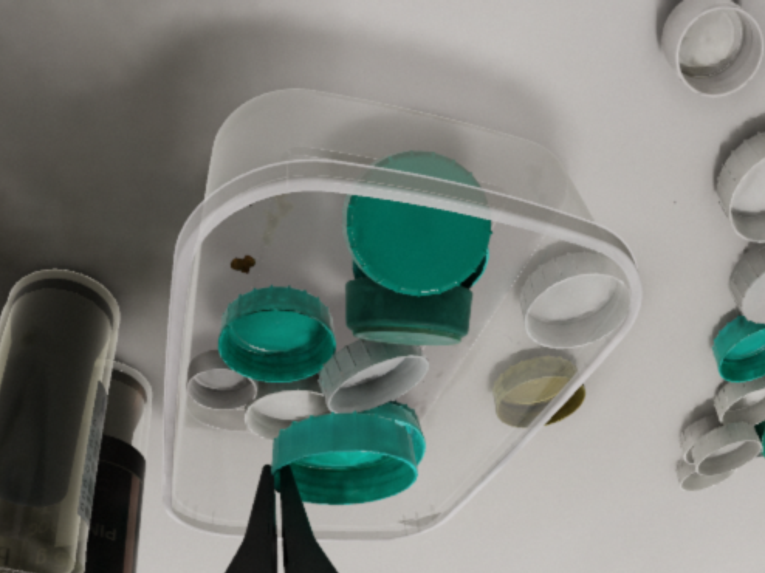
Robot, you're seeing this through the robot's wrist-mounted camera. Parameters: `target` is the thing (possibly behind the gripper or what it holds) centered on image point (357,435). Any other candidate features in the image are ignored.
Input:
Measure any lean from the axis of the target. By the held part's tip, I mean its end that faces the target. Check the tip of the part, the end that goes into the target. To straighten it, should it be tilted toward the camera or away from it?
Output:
Away from it

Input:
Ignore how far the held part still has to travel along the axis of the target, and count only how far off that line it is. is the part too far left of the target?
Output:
yes

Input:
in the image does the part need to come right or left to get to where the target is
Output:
right

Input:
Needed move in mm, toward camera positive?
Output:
-15.8 mm

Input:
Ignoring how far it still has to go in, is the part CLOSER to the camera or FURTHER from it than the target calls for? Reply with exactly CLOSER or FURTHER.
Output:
CLOSER

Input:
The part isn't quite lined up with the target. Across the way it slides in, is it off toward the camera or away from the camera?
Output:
toward
